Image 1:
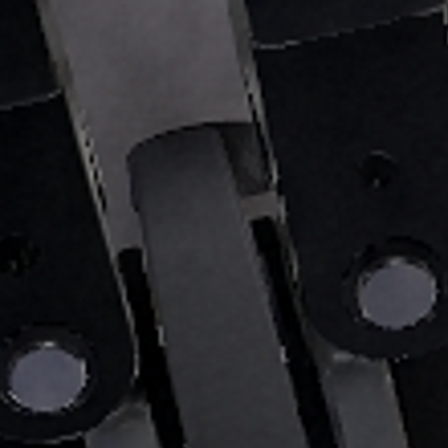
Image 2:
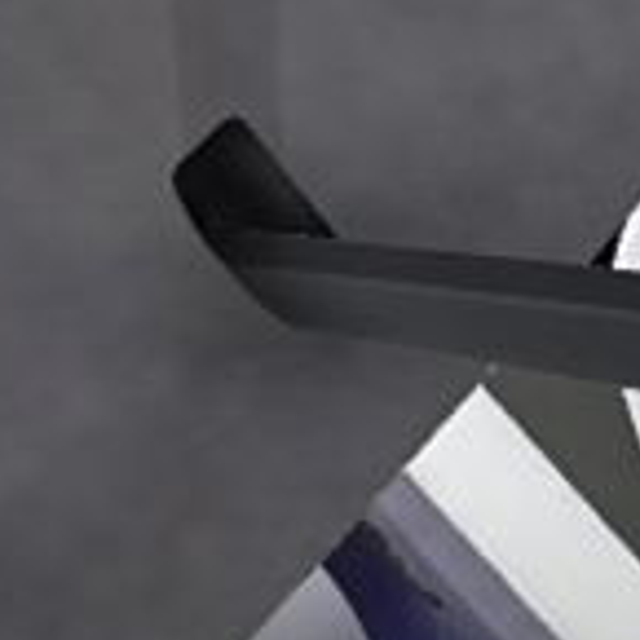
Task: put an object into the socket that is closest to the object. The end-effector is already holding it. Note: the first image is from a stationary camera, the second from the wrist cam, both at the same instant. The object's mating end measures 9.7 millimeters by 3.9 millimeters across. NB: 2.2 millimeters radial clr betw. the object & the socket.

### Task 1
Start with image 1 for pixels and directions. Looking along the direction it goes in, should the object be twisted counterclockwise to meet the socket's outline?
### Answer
No.

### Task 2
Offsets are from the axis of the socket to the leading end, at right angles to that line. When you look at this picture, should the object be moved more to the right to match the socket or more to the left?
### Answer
right

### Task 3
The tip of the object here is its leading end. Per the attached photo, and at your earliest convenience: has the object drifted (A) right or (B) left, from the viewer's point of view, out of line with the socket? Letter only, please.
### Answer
B

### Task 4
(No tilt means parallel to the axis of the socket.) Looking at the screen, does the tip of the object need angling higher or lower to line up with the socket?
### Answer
Lower

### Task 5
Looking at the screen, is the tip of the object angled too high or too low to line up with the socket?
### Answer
Too high

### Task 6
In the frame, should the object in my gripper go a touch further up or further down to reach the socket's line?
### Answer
down

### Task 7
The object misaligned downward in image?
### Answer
No

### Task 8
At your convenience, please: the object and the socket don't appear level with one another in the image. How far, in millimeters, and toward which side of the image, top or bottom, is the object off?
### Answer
Toward the top, 3.2 mm

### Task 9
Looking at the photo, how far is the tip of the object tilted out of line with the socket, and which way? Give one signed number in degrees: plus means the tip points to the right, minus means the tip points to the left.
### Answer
7°

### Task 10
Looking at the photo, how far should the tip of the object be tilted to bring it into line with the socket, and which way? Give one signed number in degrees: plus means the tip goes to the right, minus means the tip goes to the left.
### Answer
-7°

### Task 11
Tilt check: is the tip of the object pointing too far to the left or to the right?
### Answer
right
